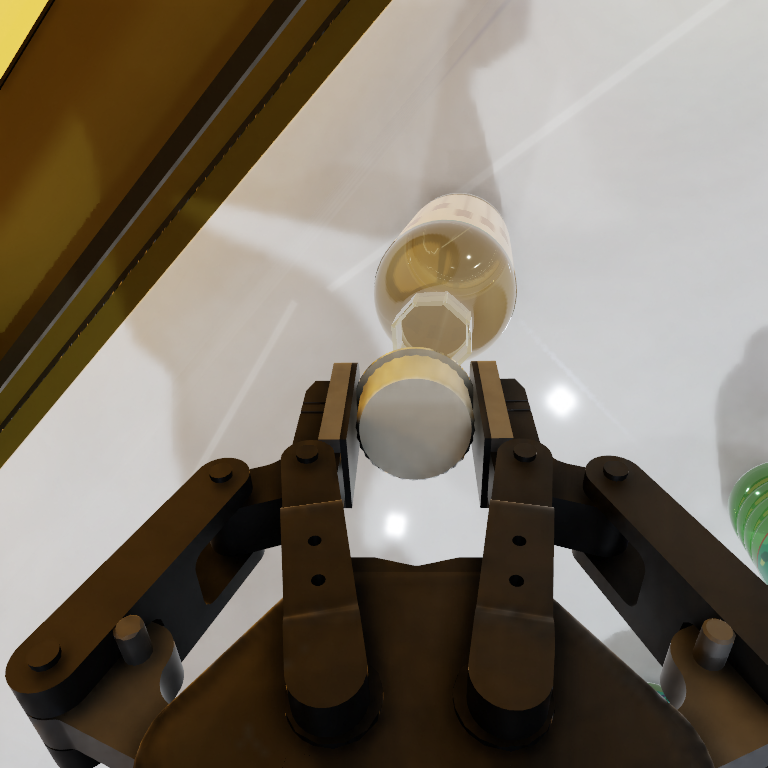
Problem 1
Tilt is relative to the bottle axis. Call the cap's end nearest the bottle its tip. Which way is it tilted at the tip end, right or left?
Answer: left

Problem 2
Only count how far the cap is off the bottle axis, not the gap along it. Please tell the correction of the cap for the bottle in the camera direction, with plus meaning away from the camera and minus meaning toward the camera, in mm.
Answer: -8.4 mm

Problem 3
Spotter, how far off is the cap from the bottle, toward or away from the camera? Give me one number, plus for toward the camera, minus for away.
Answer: -8.4 mm

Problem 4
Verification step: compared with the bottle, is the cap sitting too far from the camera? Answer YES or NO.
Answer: YES
